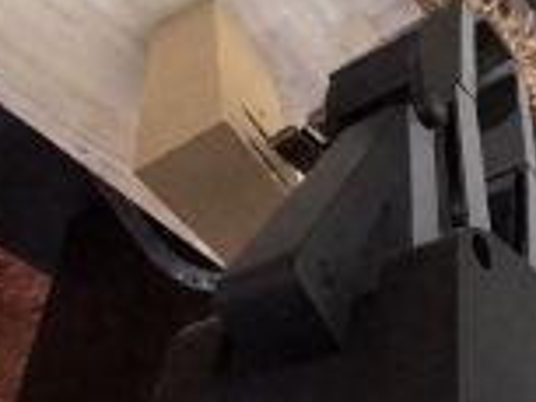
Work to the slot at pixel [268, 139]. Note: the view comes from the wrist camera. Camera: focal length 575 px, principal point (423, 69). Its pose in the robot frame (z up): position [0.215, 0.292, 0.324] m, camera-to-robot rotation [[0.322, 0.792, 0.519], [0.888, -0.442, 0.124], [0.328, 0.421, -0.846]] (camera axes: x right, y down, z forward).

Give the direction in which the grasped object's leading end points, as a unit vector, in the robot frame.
[0.27, -0.91, -0.30]
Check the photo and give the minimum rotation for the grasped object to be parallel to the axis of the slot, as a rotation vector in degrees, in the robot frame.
[-18, -1, -12]
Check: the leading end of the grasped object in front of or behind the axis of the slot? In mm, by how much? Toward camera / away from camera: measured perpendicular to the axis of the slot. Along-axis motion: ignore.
Hard to tell from this view: probably between 12 mm in front and 11 mm behind. A closer look or another angle would help.
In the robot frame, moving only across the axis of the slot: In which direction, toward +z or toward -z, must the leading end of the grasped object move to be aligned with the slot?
-z
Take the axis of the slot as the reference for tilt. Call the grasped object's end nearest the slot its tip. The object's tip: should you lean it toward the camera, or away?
toward
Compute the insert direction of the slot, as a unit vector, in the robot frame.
[0.08, -1.00, 0.00]
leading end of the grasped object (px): (294, 164)
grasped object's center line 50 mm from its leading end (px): (417, 92)
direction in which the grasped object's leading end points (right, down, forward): [-0.82, 0.49, 0.29]
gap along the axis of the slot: 3 mm
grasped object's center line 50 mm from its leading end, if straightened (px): (423, 89)
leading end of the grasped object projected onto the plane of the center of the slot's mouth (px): (285, 169)
